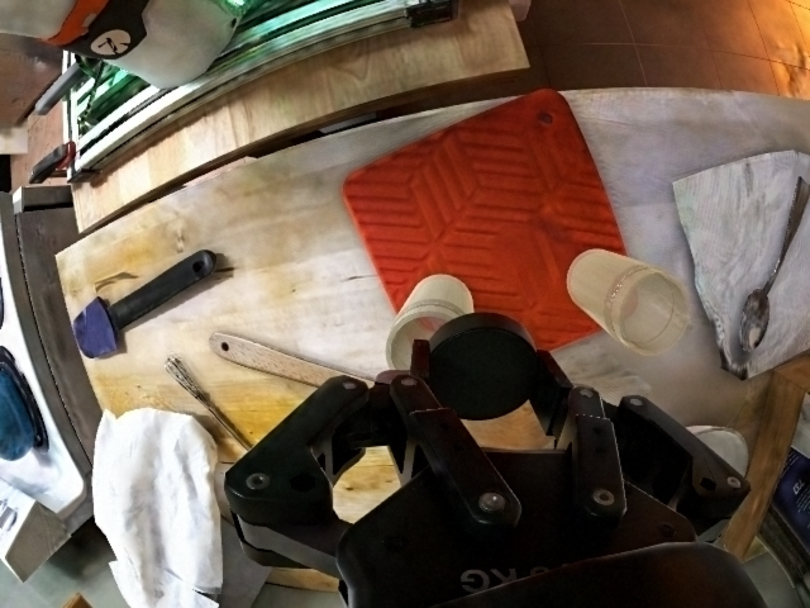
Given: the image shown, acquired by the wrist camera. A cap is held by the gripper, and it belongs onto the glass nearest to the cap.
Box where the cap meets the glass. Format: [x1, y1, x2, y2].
[320, 170, 600, 450]
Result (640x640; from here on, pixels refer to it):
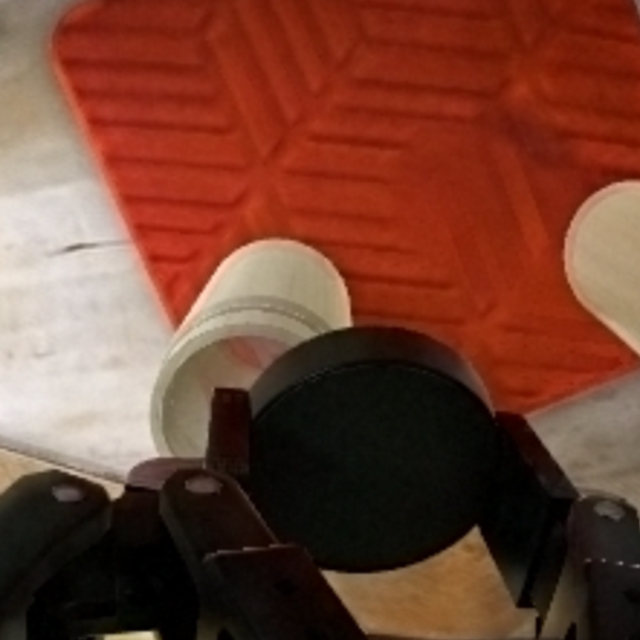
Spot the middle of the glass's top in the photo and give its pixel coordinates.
(249, 422)
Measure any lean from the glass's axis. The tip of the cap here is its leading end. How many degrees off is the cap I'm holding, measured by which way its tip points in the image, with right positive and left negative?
-4.0°
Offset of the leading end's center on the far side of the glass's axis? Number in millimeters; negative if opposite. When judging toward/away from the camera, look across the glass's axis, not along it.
-6
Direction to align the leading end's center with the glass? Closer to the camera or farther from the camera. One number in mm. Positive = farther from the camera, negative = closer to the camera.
6
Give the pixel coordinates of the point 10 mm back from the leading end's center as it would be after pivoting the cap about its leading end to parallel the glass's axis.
(367, 459)
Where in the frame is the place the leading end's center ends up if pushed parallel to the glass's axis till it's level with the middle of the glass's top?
(362, 406)
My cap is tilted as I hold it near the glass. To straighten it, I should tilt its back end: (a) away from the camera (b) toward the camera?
b
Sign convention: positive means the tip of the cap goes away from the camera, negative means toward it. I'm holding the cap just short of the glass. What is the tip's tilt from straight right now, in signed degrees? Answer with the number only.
-13.6
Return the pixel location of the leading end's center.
(365, 438)
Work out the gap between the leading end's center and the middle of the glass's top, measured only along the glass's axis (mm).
18 mm
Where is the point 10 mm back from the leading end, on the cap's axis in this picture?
(369, 470)
